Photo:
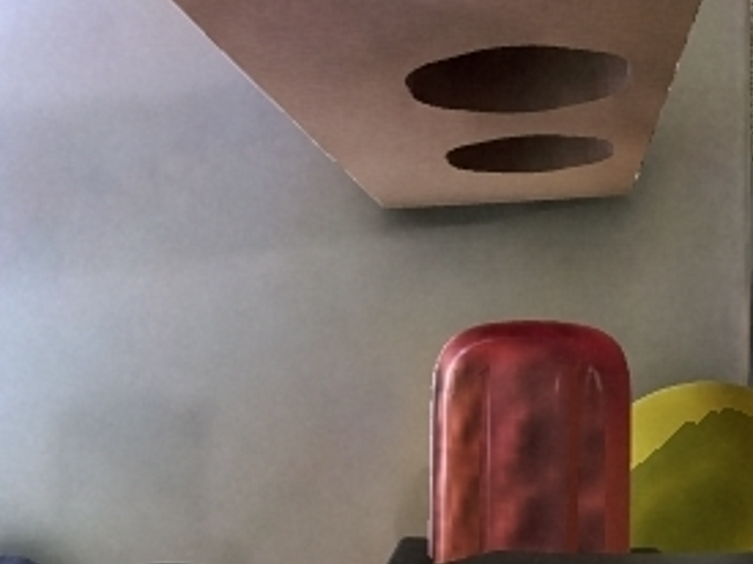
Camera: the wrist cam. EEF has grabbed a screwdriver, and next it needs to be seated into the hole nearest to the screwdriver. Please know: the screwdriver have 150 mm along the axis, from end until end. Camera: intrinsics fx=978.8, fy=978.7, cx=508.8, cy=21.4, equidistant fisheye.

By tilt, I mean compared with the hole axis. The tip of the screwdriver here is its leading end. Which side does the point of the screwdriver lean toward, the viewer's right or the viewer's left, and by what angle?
The viewer's right, 3°
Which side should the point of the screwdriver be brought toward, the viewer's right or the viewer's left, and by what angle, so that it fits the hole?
The viewer's left, 3°
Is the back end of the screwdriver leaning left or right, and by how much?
Left, 3°
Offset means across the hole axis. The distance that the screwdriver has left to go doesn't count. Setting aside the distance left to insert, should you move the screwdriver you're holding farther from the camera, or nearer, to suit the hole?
Nearer
